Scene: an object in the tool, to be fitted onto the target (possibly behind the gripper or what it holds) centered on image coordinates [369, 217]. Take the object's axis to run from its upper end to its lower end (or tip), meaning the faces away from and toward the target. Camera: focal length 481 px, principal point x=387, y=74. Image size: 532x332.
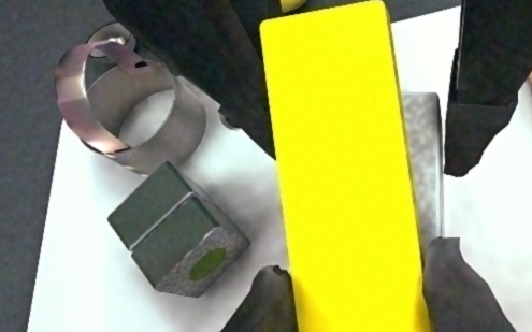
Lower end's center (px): x=356, y=193
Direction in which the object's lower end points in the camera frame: [0.10, 0.07, 0.99]
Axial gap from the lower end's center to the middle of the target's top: 20.8 mm
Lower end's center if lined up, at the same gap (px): x=352, y=193
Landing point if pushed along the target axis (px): x=372, y=217
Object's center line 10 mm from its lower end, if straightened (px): x=345, y=179
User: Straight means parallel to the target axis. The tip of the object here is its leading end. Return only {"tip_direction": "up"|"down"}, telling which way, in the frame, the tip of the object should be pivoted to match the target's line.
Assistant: {"tip_direction": "down"}
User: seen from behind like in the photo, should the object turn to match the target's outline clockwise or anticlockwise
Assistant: clockwise
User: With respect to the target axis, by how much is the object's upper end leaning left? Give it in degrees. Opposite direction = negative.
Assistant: -1
